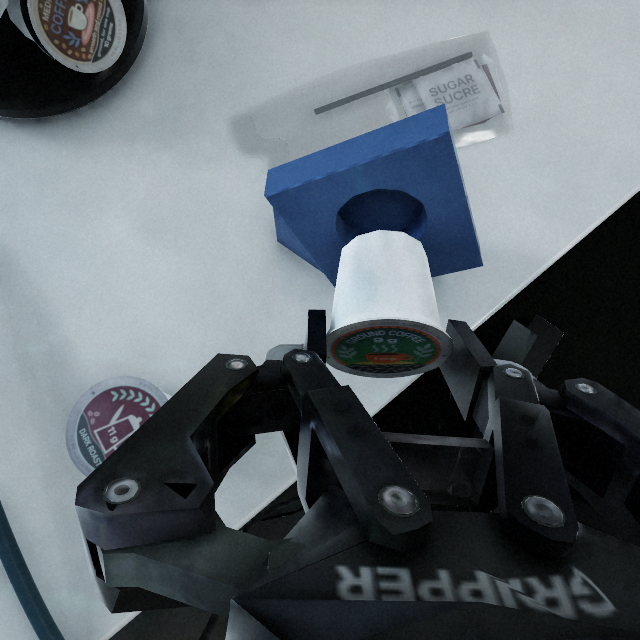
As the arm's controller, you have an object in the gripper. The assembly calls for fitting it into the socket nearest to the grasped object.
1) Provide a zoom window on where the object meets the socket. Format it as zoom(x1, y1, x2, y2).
zoom(250, 150, 500, 400)
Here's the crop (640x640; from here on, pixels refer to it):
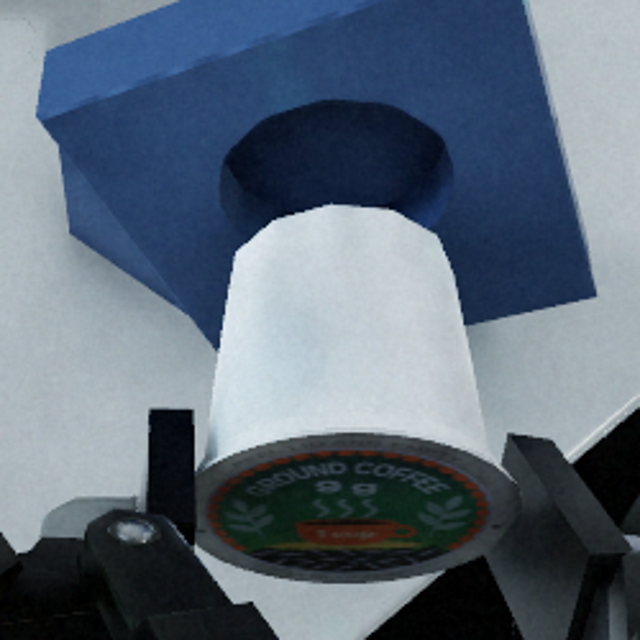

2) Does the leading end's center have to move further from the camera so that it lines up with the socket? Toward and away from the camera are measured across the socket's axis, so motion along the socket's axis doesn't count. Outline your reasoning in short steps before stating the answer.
Leading end at (338, 276), socket at (334, 189)
Gap along the axis ≈ 12.7 mm
Pushed straight in, it lands at (336, 218)
Its miss has a component of 29.5 px further from the camera
Scale that way ≈ 3.97 px/mm
Offset = 29.5 / 3.97 = 7.4 mm
Answer: no

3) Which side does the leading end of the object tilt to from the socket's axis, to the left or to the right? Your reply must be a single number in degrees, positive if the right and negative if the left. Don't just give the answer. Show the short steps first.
Leading end at (338, 276)
30 mm back along its center line: (343, 428)
If it were straight, that would be at (343, 428)
The difference has a component of 0.6 px to the left
At about 6.5 px/mm, that's 0.6 / 6.5 = 0.1 mm
Its rear end leans asin(0.1 / 30) = 0° that way
Answer: 0

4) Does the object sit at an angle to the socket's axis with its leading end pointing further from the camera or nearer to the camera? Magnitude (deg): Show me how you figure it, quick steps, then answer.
If it were straight, the object would be seen about 52° from end-on
It's seen about 52° from end-on
Its rear end leans 52 - 52 = 0°
Answer: 0°

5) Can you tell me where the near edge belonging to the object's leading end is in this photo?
(336, 200)

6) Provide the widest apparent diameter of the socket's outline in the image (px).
239 px

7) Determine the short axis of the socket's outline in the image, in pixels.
164 px

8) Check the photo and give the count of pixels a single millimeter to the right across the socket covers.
6.0

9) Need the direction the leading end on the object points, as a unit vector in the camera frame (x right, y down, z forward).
[0.05, -0.86, 0.50]

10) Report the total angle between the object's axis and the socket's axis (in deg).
0°
